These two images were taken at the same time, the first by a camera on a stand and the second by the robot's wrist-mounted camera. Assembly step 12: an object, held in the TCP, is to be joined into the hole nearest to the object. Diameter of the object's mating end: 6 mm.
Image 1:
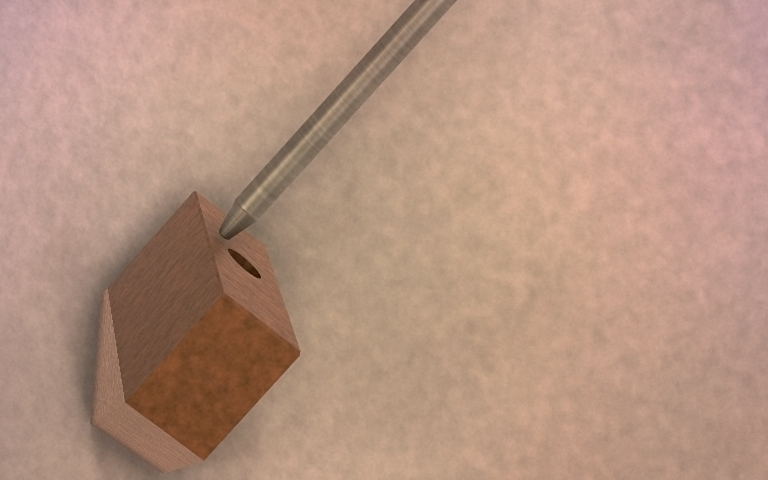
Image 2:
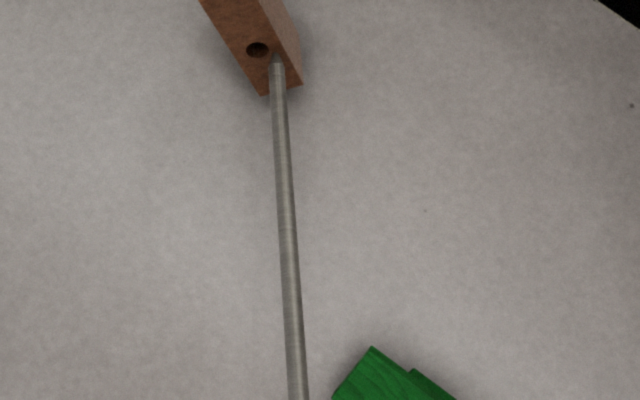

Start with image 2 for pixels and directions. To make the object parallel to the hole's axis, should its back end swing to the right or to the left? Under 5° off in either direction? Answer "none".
none
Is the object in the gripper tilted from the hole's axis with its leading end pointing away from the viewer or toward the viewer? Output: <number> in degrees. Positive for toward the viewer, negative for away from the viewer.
-1
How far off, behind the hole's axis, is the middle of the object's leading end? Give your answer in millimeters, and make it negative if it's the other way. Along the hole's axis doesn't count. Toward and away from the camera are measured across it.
1.7
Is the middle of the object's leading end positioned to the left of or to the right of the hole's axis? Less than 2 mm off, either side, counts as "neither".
right
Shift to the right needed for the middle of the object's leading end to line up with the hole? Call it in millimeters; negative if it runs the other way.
-6.6
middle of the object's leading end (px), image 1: (223, 235)
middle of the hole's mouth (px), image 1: (244, 263)
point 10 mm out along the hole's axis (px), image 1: (278, 225)
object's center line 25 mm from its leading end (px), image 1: (308, 141)
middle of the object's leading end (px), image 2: (275, 54)
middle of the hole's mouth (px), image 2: (257, 50)
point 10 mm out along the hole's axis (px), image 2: (258, 70)
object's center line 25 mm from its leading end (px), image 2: (279, 106)
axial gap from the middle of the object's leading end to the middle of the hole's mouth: 0.9 mm
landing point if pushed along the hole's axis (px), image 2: (275, 52)
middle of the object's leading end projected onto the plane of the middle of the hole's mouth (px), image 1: (220, 239)
